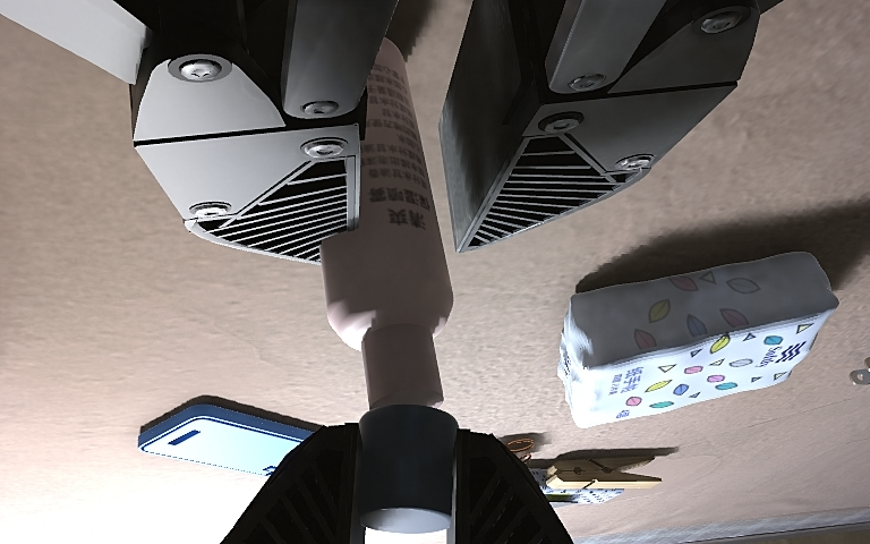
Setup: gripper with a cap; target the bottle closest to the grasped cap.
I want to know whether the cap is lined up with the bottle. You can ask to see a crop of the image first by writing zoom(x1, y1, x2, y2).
zoom(350, 340, 540, 530)
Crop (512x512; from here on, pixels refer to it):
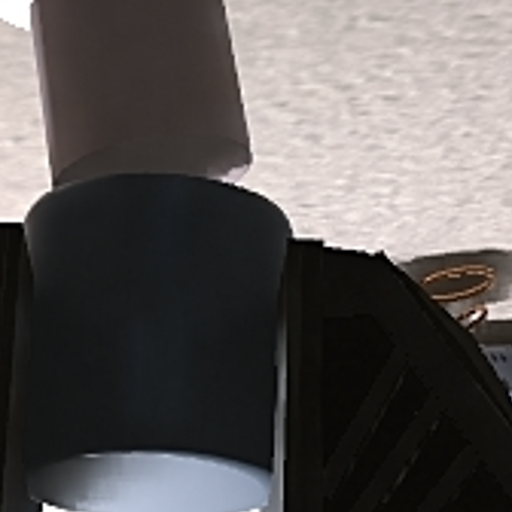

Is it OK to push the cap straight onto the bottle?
No. Tilt the cap's tail end 12° right, pivoting on its leading end. Move the cap 0.0006 m away from the camera. Then guide it straight on.
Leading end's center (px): [159, 218]
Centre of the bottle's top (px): [153, 175]
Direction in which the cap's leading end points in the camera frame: [0.03, -0.85, 0.53]
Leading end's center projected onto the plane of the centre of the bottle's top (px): [151, 172]
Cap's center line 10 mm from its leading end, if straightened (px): [188, 392]
